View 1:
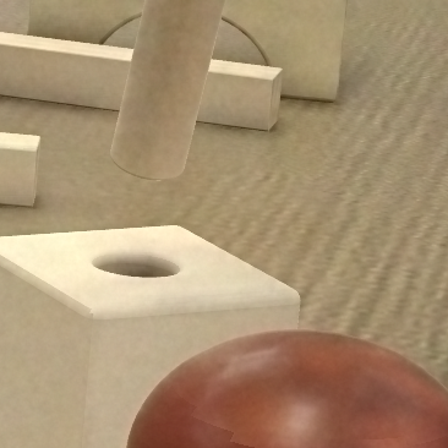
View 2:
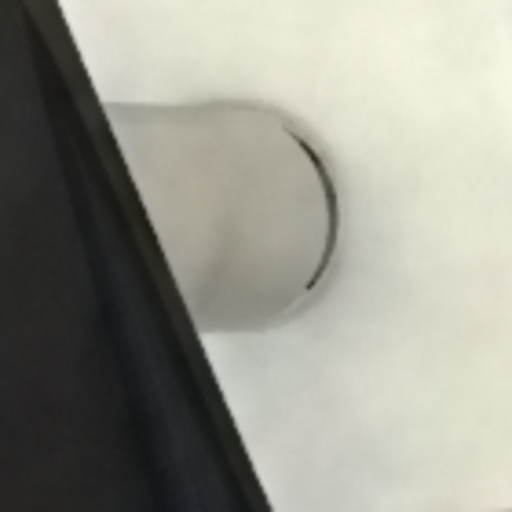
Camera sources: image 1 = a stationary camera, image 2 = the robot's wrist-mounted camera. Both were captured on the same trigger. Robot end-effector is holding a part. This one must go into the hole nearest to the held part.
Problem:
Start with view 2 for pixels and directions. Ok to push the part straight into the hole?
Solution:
No. Tilt the part's tail end 16.8° to the right, pivoting on its leading end. Then slide it straight in.
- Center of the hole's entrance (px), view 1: (136, 262)
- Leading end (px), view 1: (146, 162)
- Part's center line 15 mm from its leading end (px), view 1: (173, 49)
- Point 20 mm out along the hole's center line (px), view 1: (151, 97)
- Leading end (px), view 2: (227, 216)
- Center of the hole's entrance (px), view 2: (237, 214)
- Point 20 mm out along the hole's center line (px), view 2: (231, 213)
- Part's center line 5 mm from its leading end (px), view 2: (189, 218)
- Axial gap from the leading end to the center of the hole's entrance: 12.3 mm
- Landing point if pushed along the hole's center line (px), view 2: (231, 216)
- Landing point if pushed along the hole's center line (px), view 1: (137, 263)
